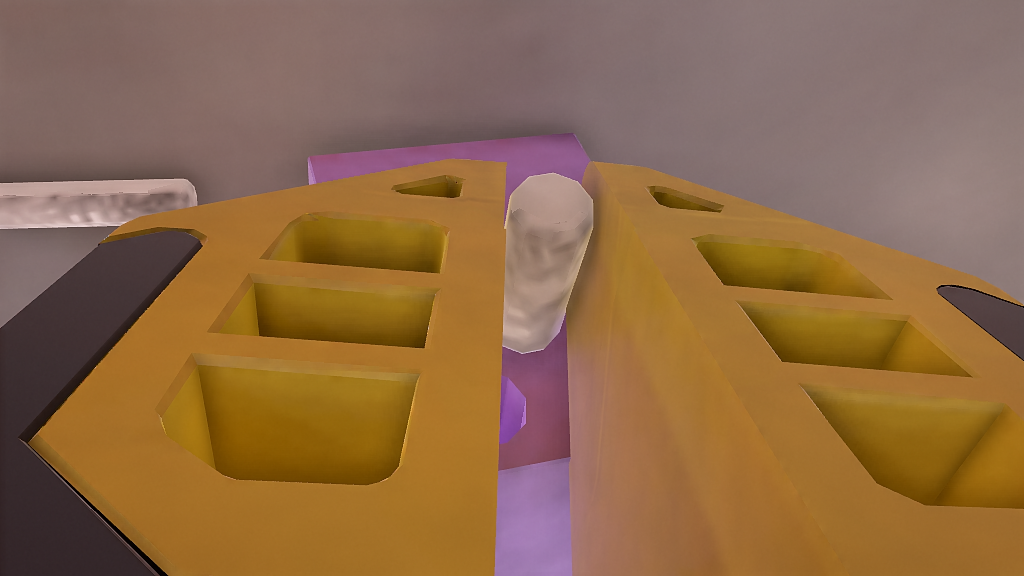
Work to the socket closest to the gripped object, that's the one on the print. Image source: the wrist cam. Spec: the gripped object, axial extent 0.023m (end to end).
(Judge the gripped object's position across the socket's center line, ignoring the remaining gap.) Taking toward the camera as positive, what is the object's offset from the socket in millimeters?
2.6 mm

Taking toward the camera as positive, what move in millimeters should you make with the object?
-2.6 mm

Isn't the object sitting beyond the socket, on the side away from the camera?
No

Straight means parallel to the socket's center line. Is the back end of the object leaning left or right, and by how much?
Right, 2°

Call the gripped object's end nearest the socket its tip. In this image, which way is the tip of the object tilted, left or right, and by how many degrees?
Left, 2 degrees

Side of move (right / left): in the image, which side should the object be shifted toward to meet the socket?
Left

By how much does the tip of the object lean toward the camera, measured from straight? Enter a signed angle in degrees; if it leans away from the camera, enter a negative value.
-15°
